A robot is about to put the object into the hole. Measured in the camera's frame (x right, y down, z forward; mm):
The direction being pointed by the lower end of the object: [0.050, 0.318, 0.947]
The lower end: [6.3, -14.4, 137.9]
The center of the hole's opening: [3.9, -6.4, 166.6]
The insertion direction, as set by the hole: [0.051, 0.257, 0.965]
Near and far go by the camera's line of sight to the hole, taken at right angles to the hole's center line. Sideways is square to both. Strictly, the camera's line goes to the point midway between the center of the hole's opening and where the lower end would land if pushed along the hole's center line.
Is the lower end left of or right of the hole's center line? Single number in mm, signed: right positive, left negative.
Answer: 3.9

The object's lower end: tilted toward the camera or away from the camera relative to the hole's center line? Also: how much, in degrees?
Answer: 4° toward

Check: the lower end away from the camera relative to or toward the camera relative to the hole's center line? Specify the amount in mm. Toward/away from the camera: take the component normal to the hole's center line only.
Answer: 0.2 mm away
